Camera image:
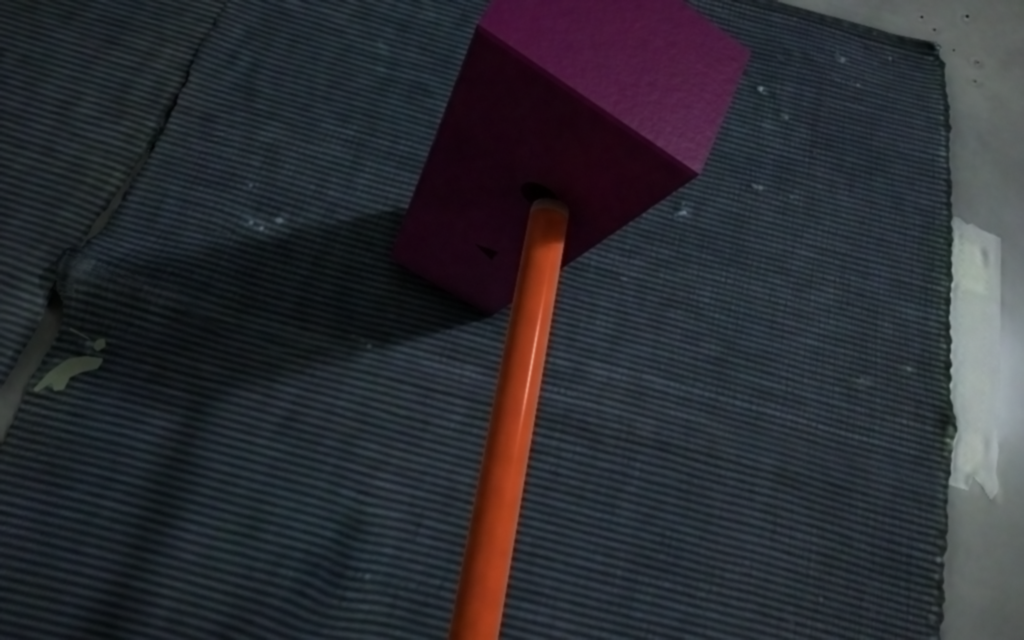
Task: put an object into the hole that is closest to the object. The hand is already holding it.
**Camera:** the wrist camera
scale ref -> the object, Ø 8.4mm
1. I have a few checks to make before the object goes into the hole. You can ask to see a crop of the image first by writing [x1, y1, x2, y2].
[460, 130, 630, 300]
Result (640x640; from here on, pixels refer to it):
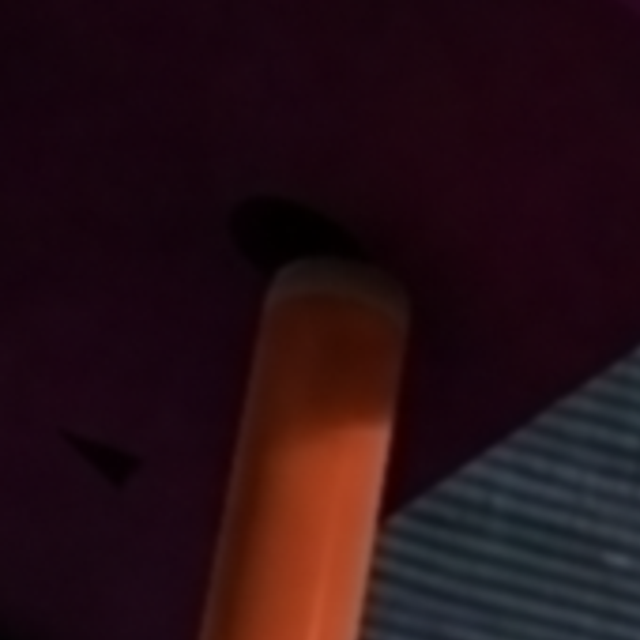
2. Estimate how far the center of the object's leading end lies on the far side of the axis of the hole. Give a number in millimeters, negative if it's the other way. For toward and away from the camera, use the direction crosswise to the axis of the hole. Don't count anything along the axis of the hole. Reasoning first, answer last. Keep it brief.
Leading end at [340, 294], hole at [300, 250]
Gap along the axis ≈ 2.7 mm
Pushed straight in, it lands at [359, 257]
Its miss has a component of 21.1 px towards the camera
Scale that way ≈ 8.71 px/mm
Offset = 21.1 / 8.71 = 2.4 mm
Final answer: -2.4
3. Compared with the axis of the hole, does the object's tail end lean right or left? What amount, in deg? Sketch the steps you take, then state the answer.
Leading end at [340, 294]
10 mm back along its center line: [312, 447]
If it were straight, that would be at [269, 434]
The difference has a component of 44.7 px right
At about 17.68 px/mm, that's 44.7 / 17.68 = 2.5 mm
Its tail end leans asin(2.5 / 10) = 14° that way, so its leading end points left
Final answer: 14° right
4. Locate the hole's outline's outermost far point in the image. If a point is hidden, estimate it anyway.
[283, 285]
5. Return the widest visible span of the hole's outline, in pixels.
161
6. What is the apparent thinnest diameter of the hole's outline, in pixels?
82
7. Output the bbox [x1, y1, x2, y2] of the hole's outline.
[227, 196, 373, 301]
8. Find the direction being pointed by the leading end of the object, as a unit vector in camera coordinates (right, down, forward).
[0.18, -0.93, 0.33]
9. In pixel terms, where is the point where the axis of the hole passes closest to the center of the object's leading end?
[281, 286]
